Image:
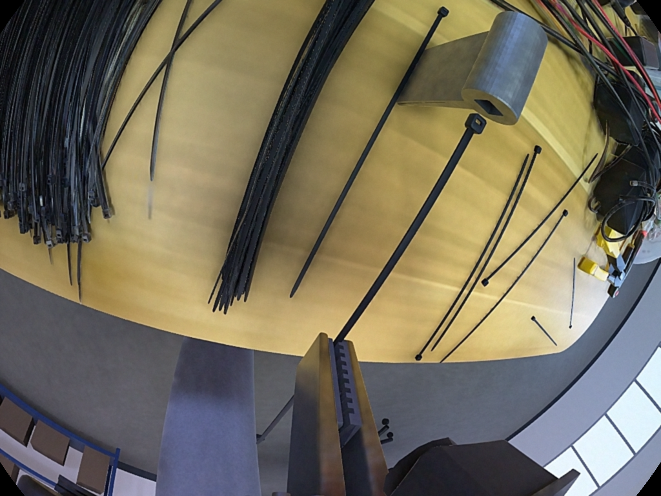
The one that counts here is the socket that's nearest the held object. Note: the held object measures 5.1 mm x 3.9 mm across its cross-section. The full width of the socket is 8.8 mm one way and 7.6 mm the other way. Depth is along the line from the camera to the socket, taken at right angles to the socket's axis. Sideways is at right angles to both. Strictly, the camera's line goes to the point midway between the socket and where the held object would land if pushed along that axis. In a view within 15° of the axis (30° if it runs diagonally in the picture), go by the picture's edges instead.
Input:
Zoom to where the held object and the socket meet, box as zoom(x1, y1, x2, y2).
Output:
zoom(420, 60, 540, 180)
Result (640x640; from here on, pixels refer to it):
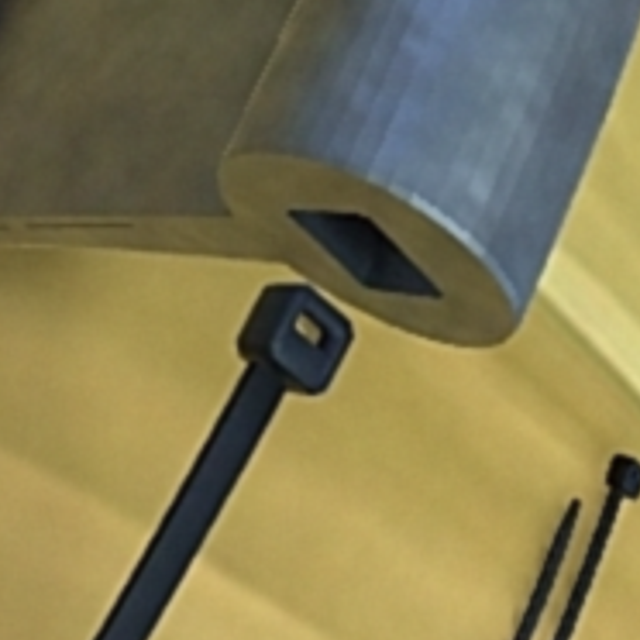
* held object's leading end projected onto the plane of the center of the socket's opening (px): (353, 219)
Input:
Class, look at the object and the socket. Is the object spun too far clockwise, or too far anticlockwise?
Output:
anticlockwise
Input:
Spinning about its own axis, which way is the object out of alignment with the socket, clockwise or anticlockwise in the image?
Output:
It's out anticlockwise.
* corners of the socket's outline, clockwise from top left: (281, 209), (365, 213), (448, 300), (365, 289)
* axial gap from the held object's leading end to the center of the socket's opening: 6 mm
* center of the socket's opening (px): (365, 253)
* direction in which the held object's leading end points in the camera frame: [0.46, -0.82, -0.34]
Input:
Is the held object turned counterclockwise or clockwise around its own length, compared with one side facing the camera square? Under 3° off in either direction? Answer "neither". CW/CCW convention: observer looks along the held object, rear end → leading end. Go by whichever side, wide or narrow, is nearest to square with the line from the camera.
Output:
clockwise
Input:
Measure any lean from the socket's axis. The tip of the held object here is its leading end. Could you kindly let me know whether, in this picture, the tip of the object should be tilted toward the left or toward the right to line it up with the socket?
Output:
The tip should be tilted toward the left.
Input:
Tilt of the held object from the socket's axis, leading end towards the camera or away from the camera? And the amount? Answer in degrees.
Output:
0°
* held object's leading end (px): (314, 301)
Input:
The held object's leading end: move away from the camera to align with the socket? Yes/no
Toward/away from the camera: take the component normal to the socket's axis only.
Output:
yes
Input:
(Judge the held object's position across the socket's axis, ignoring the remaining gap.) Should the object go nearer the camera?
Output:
No
